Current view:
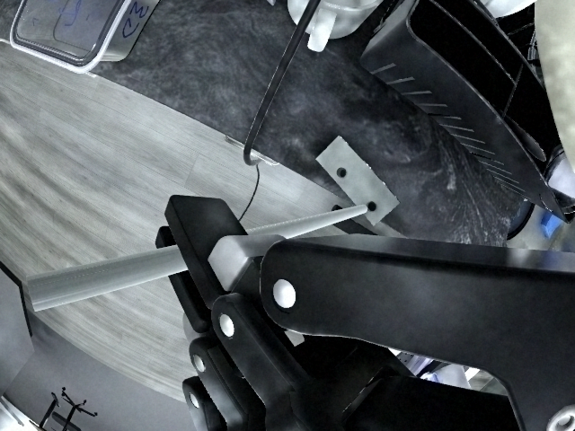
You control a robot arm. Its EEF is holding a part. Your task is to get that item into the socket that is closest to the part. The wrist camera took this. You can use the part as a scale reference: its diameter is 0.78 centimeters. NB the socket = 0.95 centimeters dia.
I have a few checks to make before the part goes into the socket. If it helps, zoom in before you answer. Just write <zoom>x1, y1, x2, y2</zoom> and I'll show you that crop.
<zoom>320, 150, 420, 250</zoom>
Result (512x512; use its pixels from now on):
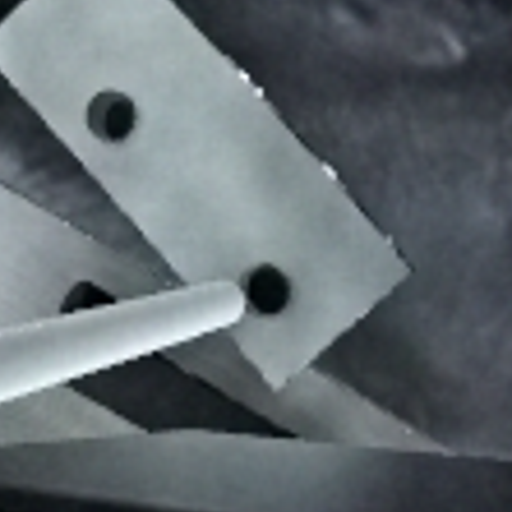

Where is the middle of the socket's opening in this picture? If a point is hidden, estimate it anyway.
(263, 290)

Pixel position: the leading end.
(223, 302)

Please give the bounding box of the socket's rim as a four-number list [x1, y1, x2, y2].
[236, 263, 289, 318]

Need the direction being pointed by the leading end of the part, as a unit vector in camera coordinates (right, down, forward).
[0.54, -0.10, 0.84]

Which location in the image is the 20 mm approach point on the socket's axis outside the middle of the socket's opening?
(248, 294)

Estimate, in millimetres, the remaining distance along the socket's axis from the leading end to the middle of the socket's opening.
Unclear from nearly end-on: probably 0 to 25 mm. A look from the side would help.

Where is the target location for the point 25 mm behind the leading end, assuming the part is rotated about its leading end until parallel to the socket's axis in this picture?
(199, 308)

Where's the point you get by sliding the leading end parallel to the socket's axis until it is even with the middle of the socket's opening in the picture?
(226, 301)

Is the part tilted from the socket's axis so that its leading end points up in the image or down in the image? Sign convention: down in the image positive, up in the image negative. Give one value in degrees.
-2

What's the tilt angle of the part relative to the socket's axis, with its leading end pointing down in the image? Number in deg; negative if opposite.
-2

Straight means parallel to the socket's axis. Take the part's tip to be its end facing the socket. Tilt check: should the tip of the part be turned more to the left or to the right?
left

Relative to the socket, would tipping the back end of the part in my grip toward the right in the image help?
Yes

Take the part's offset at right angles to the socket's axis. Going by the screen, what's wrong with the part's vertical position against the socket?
It's low

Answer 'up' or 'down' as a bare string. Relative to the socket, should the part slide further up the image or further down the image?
up
